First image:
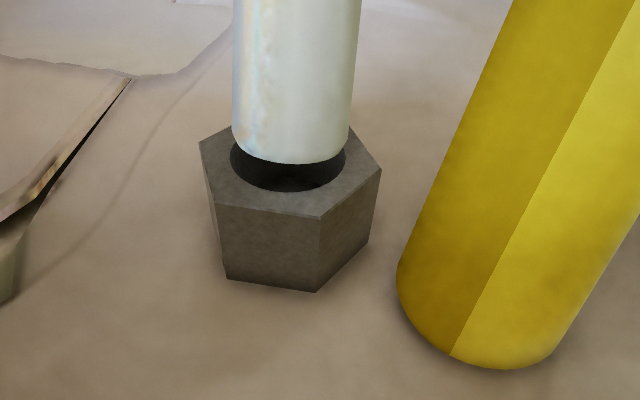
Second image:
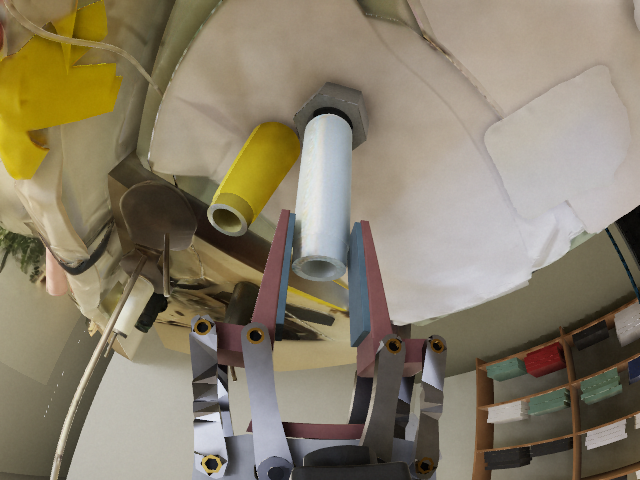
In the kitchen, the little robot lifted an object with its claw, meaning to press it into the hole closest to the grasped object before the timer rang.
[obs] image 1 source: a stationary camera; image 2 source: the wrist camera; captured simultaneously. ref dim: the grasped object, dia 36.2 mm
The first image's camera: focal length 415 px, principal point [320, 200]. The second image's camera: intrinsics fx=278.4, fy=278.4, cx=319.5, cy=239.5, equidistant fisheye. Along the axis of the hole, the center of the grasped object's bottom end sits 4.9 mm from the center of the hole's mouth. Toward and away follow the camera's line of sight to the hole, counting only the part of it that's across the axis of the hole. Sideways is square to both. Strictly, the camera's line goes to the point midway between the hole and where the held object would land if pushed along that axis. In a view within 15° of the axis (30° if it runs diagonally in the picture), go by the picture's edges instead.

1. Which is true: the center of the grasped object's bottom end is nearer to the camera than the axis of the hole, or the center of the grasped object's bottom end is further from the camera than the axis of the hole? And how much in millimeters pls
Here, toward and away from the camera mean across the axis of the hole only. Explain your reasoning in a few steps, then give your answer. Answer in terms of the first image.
The first image: leading end at [289, 140], hole at [288, 154]
The second image: leading end at [328, 132], hole at [329, 128]
Let g be the gap along the axis, d the offset away from the first image's camera, and s the offset to the right in the first image
s ≈ 0.5 mm
In the first image it looks 4.3 mm out along the axis: 0.8 g + 0.59 d = 4.3
In the second image it looks 0.5 mm across the axis (right is positive): 0.99 d - 0.17 s = 0.5
Solving: g = 4.9 mm, d = 0.6 mm
=> Further, 0.6 mm
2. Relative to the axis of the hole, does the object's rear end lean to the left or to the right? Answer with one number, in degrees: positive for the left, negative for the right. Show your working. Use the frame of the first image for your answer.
Leading end at [289, 140]
30 mm back along its center line: [295, 42]
If it were straight, that would be at [290, 48]
The difference has a component of 6.0 px to the right
At about 3.63 px/mm, that's 6.0 / 3.63 = 1.7 mm
Its rear end leans asin(1.7 / 30) = 3° that way, so its leading end points to the left
=> -3
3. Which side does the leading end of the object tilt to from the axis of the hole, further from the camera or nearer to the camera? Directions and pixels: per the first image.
Nearer
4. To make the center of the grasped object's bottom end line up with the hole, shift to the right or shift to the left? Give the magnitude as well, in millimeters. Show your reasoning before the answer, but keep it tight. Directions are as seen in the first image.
Leading end at [289, 140], hole at [288, 154]
Gap along the axis ≈ 4.9 mm
Pushed straight in, it lands at [289, 153]
Its miss has a component of 1.7 px to the right
Scale that way ≈ 3.07 px/mm
Offset = 1.7 / 3.07 = 0.6 mm
=> Left, 0.6 mm
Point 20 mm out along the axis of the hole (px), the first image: [288, 99]
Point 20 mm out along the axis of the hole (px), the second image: [324, 139]
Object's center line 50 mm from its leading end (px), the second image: [325, 174]
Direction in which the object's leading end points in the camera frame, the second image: [0.06, -0.82, 0.56]
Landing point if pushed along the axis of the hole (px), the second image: [329, 129]
